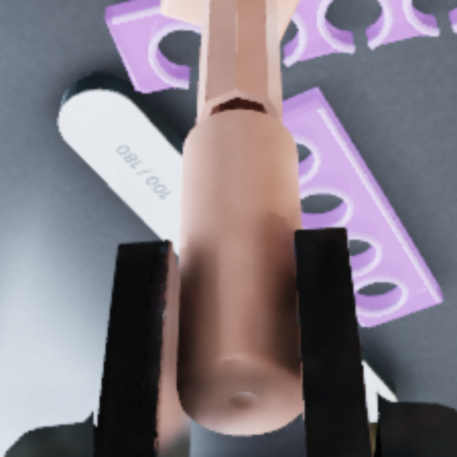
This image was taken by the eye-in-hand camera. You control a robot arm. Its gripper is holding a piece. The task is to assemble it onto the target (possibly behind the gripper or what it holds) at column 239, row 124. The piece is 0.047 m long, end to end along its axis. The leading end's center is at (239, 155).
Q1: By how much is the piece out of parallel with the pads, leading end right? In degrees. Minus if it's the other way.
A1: 0
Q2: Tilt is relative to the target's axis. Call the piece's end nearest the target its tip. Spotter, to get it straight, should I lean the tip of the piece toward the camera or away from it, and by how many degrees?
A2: Toward the camera, 2°
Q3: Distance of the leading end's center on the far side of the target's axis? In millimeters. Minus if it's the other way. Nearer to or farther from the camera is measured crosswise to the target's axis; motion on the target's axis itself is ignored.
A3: 2.4
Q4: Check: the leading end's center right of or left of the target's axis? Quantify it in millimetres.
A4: 0.1 mm right
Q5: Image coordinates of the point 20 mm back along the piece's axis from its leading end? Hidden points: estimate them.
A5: (241, 245)
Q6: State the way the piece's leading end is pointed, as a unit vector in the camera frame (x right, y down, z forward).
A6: [-0.02, -0.71, 0.70]
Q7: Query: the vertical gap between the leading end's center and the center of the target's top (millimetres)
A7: 4.8
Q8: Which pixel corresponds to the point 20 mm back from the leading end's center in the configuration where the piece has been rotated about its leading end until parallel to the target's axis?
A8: (239, 247)
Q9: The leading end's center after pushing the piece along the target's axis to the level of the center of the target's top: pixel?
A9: (239, 135)
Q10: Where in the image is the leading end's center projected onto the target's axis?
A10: (239, 143)
